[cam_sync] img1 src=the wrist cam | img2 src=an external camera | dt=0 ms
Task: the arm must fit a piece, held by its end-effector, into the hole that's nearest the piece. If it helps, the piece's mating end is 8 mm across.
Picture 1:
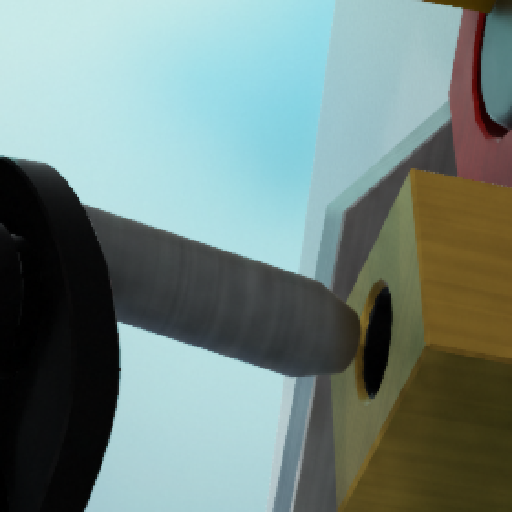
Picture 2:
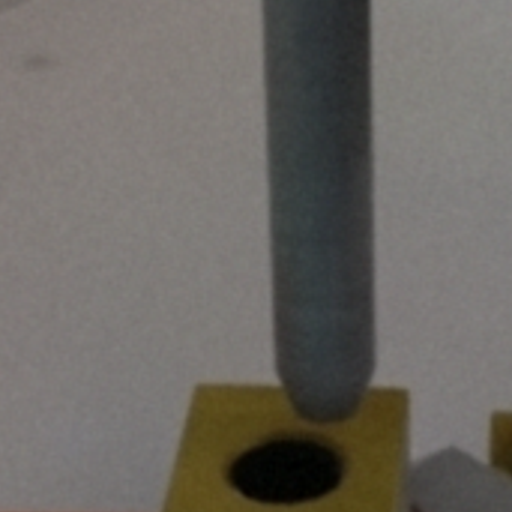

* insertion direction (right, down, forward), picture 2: [0.01, 0.83, 0.56]
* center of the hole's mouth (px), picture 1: x=374, y=342
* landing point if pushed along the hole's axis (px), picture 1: x=387, y=350
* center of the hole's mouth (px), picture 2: x=287, y=467
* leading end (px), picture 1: x=348, y=343
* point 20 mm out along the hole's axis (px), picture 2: x=270, y=246
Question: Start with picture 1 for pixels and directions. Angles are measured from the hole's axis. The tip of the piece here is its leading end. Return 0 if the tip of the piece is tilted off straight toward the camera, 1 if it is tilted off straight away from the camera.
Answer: 1
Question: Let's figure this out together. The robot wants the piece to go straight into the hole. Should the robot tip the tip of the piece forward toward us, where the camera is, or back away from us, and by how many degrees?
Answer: Forward toward us, 9 degrees.
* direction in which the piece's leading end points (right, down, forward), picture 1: [0.94, 0.33, 0.13]
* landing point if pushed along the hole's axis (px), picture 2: x=328, y=446
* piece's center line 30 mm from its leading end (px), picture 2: x=317, y=39
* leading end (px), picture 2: x=326, y=413
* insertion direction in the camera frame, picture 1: [0.98, 0.20, 0.00]
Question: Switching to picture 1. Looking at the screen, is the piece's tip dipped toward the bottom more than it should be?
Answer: Yes
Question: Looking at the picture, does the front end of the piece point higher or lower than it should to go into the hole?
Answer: lower
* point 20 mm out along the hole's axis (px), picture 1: x=137, y=294
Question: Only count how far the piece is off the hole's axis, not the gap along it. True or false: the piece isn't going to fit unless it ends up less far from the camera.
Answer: False
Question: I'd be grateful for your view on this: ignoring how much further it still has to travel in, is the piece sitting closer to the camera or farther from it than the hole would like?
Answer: closer
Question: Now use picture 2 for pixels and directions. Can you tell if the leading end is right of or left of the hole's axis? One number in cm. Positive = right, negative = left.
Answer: +0.34
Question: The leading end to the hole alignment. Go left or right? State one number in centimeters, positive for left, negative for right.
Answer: +0.34
